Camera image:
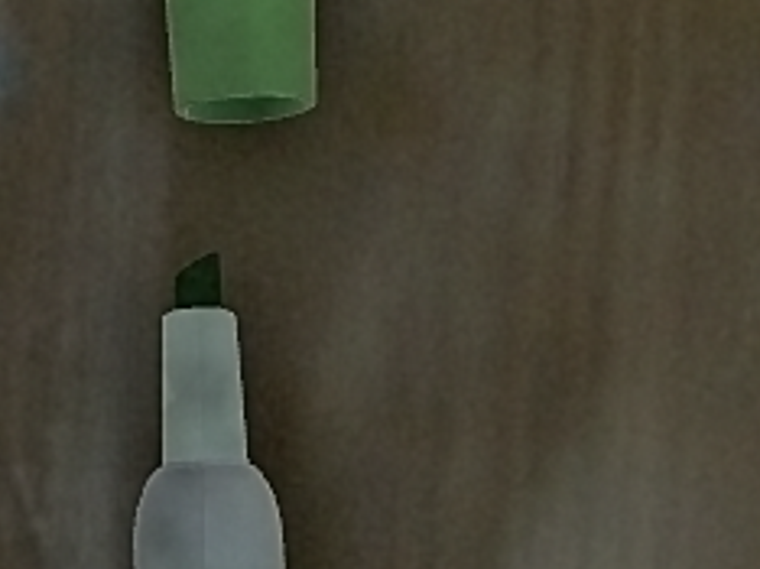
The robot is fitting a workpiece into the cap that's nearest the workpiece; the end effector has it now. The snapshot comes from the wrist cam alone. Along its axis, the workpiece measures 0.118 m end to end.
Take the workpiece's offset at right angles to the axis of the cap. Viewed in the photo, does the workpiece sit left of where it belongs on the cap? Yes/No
Yes
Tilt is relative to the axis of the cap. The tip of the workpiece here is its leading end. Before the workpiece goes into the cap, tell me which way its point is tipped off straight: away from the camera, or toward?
Away
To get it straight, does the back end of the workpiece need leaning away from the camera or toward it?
Away from the camera
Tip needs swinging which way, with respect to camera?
Toward the camera.
